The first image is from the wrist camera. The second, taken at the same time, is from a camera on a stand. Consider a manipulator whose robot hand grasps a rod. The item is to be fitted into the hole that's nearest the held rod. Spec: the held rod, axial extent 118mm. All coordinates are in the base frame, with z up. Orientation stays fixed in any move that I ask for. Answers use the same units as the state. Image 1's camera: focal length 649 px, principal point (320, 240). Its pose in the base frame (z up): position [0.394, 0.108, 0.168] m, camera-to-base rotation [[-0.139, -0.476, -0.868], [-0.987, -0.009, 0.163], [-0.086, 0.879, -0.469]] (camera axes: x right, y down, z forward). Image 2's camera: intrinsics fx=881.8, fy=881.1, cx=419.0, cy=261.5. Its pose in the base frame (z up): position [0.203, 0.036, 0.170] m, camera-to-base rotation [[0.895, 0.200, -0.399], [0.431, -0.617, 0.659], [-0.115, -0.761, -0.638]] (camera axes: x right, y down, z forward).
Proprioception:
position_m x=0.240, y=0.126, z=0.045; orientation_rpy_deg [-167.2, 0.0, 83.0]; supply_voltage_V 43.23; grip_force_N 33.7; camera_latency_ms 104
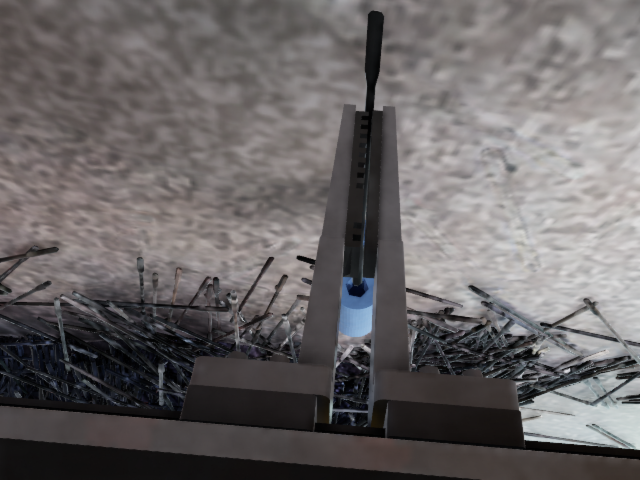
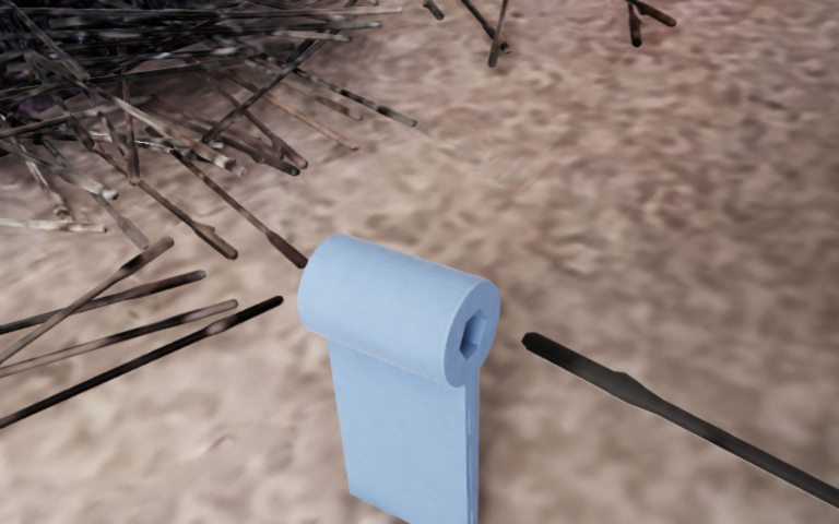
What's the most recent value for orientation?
[-167.2, 0.0, 83.0]
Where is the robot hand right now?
x=0.240, y=0.126, z=0.045
